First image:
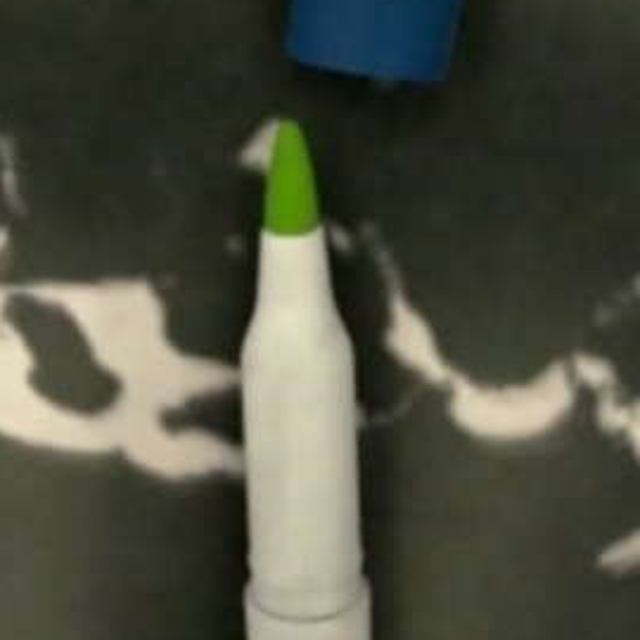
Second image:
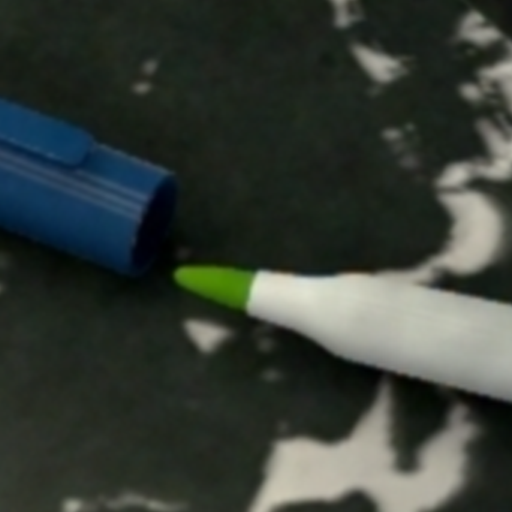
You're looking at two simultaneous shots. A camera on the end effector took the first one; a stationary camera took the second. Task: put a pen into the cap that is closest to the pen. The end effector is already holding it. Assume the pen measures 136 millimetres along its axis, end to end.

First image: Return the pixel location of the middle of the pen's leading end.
(288, 121)
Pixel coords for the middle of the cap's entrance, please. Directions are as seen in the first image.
(366, 64)
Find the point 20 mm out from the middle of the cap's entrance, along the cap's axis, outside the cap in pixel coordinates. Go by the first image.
(324, 337)
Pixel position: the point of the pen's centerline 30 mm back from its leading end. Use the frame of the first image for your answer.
(303, 511)
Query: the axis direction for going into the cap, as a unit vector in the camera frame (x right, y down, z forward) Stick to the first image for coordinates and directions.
[0.14, -0.85, -0.51]
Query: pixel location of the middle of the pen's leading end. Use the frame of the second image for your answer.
(174, 273)
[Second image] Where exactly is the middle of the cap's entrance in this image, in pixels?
(154, 225)
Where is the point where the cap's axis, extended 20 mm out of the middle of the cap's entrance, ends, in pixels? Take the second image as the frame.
(346, 299)
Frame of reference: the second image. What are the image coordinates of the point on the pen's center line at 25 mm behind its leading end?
(438, 335)
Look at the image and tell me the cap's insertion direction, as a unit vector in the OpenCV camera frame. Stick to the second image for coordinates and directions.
[-0.86, -0.35, 0.38]
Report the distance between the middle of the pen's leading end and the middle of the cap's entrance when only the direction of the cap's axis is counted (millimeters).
4.5 mm
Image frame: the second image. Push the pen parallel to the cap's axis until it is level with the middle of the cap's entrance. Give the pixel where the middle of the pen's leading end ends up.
(132, 257)
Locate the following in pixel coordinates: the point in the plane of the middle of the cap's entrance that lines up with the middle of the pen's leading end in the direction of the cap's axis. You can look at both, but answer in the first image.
(297, 56)
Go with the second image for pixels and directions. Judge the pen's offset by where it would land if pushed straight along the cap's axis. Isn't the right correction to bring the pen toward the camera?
No
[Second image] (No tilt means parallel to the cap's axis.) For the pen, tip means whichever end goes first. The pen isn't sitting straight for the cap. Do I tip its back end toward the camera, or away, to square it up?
Toward
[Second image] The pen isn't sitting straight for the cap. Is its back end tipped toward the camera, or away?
Away
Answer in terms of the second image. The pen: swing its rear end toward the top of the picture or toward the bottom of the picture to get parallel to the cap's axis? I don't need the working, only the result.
down
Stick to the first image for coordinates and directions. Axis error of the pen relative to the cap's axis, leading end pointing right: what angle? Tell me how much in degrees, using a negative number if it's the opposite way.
-9.6
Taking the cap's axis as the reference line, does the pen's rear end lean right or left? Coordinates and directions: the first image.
right
